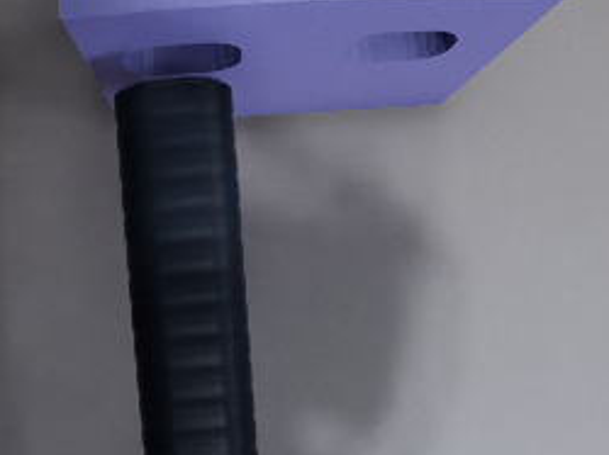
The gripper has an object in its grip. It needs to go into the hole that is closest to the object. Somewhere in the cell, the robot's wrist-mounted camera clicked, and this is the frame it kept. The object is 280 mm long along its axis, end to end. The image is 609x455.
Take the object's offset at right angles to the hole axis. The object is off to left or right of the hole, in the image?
Left
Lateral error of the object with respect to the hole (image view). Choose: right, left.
Left
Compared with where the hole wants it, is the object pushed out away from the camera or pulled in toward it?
Pulled in
